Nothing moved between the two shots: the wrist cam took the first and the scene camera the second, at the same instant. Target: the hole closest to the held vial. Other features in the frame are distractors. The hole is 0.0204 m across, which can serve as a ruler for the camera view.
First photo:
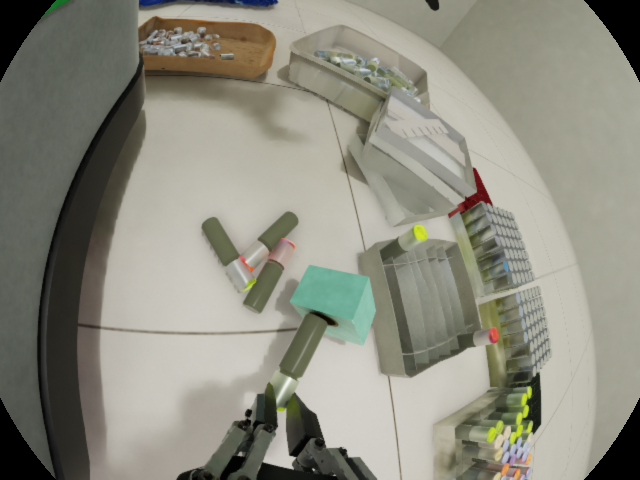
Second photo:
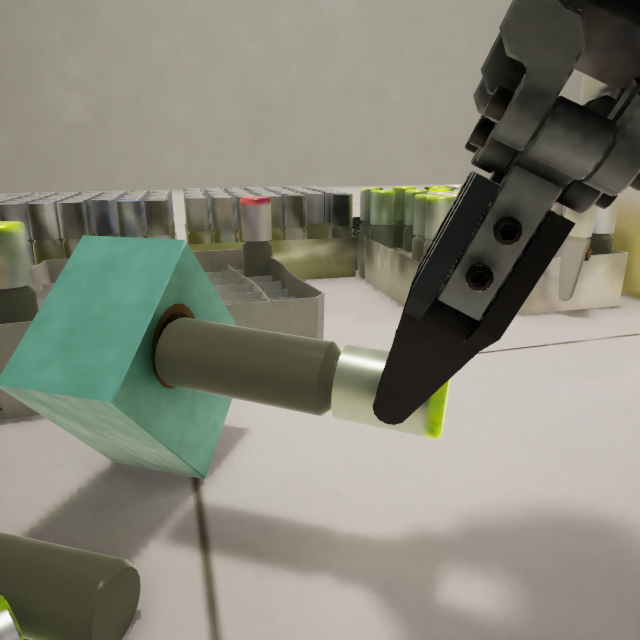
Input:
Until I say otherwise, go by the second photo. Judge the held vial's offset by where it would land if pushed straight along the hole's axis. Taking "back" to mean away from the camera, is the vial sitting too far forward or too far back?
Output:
too far forward
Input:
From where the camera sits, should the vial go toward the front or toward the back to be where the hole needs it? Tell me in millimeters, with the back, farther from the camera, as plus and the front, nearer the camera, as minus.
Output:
+5.2 mm
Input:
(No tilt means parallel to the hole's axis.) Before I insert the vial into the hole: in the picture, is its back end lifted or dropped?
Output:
Dropped
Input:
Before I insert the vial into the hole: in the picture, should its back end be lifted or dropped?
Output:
Lifted
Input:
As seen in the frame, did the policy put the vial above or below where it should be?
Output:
Below
